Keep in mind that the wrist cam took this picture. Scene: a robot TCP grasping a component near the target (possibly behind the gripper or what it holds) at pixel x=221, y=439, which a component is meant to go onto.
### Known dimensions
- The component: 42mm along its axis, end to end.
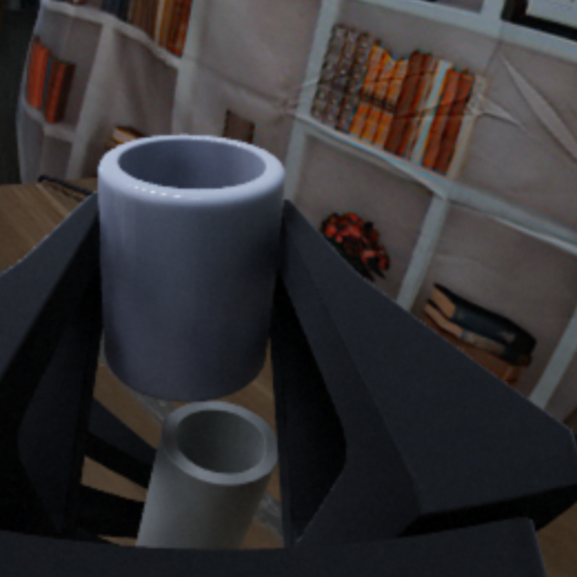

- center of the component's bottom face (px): [185, 351]
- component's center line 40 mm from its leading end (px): [191, 172]
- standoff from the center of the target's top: 17.8 mm
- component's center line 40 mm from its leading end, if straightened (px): [222, 174]
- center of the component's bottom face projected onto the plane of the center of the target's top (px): [172, 411]
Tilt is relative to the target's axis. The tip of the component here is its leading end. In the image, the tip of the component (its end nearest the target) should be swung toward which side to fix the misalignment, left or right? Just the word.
left
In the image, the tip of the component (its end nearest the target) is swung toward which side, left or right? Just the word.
right
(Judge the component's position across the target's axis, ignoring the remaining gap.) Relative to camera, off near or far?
Far
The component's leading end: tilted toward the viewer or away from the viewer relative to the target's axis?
away
